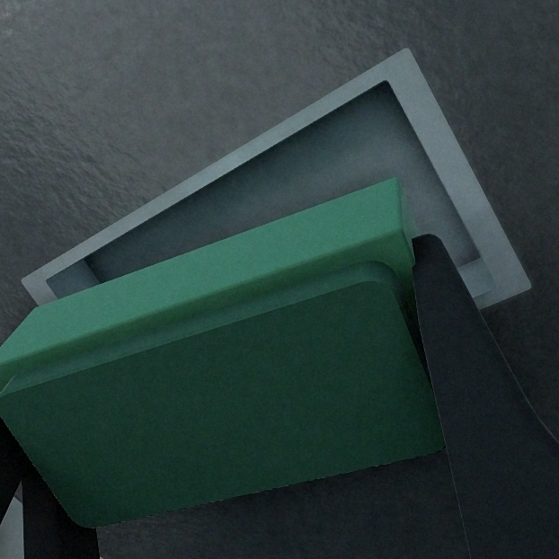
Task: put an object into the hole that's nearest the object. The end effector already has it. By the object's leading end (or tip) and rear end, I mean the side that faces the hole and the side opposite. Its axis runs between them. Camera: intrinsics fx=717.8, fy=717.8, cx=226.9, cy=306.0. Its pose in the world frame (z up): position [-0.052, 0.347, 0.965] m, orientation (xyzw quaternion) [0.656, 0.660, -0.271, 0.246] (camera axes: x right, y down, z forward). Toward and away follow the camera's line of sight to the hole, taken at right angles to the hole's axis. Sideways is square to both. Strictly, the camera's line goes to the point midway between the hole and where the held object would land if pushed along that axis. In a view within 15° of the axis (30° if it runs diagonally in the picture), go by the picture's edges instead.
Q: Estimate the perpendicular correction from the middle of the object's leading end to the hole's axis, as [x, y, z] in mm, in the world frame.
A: [-5.3, 2.5, 1.7]
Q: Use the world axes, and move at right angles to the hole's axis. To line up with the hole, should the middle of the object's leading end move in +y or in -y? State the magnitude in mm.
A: +y, 3 mm
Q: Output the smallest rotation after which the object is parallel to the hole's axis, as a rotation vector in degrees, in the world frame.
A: [3, -3, 0]
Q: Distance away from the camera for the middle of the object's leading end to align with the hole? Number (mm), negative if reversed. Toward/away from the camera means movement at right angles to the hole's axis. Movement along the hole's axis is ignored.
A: -6
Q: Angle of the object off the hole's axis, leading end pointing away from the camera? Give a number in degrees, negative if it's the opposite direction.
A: -1
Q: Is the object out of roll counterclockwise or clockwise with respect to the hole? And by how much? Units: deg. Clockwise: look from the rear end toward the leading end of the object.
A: Clockwise, 9°
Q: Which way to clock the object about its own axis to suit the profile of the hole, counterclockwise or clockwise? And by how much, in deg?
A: Counterclockwise, 9°
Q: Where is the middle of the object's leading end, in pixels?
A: [239, 332]
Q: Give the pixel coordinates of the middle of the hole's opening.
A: [252, 283]
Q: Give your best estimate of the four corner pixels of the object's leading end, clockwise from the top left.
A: [33, 308], [398, 175], [465, 359], [120, 449]
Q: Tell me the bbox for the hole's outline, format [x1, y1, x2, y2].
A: [44, 78, 497, 433]
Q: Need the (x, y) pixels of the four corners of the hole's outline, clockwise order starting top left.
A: [44, 280], [386, 78], [497, 287], [154, 433]
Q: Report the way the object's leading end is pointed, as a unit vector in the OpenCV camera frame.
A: [0.18, -0.47, 0.86]
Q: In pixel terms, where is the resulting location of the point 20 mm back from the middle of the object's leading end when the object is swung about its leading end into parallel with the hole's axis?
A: [206, 398]
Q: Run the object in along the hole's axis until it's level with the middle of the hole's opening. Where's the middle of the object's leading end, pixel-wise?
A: [247, 315]
